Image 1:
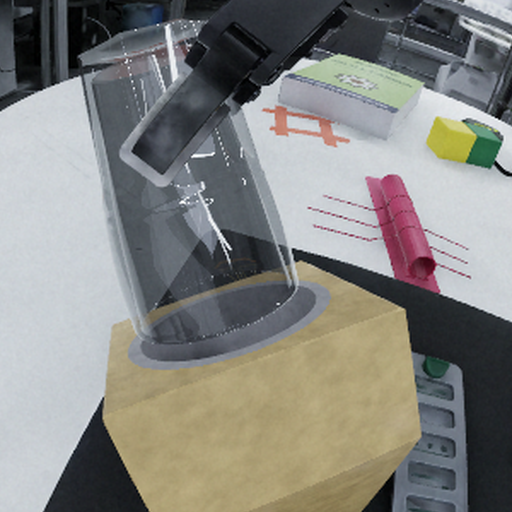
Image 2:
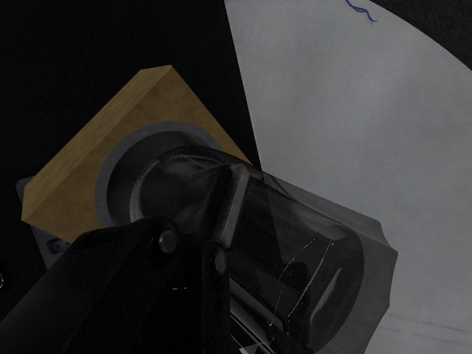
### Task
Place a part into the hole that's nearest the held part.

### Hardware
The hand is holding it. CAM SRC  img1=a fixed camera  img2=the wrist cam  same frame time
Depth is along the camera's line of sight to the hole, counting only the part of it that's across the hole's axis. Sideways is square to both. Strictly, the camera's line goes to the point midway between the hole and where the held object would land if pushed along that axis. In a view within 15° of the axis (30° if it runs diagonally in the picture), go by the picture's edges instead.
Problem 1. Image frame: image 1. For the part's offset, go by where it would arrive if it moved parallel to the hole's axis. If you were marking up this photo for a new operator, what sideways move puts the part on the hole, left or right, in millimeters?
Right, 2.8 mm

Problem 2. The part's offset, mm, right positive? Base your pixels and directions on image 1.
-2.8 mm

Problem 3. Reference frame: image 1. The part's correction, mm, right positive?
2.8 mm

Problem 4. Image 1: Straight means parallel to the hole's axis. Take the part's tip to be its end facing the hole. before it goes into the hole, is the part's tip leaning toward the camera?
no

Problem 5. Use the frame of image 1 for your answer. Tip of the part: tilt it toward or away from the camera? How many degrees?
Toward, 4°

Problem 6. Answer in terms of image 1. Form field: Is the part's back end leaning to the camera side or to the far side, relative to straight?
The back end leans 4° to the camera side.

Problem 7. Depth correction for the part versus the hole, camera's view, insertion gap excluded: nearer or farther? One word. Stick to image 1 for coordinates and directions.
nearer
